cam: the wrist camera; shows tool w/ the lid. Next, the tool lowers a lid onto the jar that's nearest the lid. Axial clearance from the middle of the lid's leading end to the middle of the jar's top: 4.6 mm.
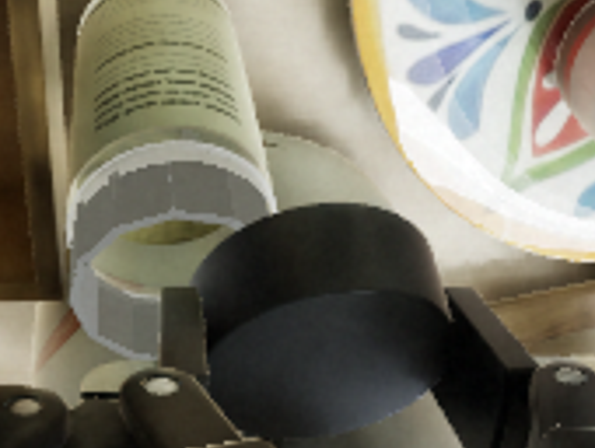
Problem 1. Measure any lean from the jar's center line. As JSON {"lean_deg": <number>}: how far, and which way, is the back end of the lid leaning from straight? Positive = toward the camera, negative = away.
{"lean_deg": -6}
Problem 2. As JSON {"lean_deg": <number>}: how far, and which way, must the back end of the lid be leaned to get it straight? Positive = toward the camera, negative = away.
{"lean_deg": 6}
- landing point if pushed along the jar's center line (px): (307, 274)
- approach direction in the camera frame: [-0.03, -0.61, 0.79]
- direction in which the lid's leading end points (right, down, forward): [-0.02, -0.68, 0.73]
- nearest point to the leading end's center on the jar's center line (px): (180, 312)
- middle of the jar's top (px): (179, 295)
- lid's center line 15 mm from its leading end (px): (323, 352)
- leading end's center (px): (311, 290)
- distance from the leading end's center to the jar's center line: 26.1 mm
